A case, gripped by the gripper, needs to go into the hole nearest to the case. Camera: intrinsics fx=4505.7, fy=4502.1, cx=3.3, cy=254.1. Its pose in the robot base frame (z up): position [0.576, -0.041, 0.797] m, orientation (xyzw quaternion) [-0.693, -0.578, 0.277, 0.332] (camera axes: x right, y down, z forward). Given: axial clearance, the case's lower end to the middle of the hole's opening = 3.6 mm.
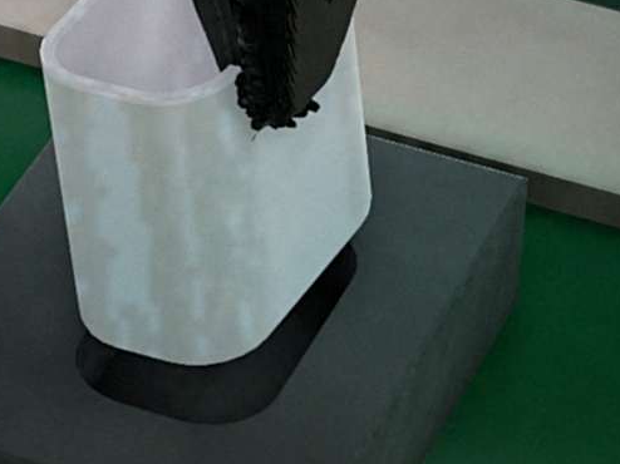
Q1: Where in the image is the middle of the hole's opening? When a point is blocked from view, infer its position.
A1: [218, 308]
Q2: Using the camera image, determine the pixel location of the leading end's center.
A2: [227, 259]
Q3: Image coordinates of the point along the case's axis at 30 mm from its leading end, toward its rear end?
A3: [203, 72]
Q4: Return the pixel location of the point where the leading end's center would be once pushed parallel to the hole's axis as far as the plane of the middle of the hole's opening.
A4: [226, 281]
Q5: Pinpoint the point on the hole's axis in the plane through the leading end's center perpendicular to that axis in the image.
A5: [219, 287]
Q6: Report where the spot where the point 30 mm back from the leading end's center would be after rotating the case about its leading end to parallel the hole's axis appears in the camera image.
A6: [235, 75]
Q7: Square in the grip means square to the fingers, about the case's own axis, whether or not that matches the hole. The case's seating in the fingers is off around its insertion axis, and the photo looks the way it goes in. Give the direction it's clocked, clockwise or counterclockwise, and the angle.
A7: clockwise, 7°
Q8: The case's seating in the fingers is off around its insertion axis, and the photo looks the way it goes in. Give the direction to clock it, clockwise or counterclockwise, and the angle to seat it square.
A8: counterclockwise, 7°
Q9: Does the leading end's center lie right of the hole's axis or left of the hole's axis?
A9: Right
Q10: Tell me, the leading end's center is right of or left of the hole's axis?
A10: Right
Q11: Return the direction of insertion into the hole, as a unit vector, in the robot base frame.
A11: [0.00, 0.00, -1.00]
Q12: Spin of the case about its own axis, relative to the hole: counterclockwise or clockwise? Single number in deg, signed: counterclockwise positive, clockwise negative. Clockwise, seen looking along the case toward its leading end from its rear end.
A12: -7
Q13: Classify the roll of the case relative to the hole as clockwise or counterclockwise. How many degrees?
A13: Clockwise, 7°
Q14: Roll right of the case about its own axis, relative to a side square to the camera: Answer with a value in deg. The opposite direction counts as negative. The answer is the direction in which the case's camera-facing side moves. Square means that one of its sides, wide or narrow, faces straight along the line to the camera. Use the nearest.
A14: -34
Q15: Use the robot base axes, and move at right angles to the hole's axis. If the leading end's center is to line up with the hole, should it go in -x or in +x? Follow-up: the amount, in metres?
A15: +x, 0.005 m
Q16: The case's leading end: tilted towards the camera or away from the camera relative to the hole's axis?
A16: Towards
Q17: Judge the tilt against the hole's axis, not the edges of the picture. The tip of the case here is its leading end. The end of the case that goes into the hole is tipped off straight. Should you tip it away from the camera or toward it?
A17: away
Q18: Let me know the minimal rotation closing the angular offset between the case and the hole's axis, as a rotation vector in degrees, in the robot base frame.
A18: [-7, 3, 0]
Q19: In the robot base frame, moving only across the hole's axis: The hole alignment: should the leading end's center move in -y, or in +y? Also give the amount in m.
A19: -y, 0.002 m
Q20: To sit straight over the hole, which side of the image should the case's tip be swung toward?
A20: Left
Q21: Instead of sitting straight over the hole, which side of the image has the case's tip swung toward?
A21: Right
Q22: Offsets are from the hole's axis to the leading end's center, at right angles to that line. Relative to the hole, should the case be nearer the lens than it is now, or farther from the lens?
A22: Nearer
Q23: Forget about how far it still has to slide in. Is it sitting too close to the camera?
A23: No
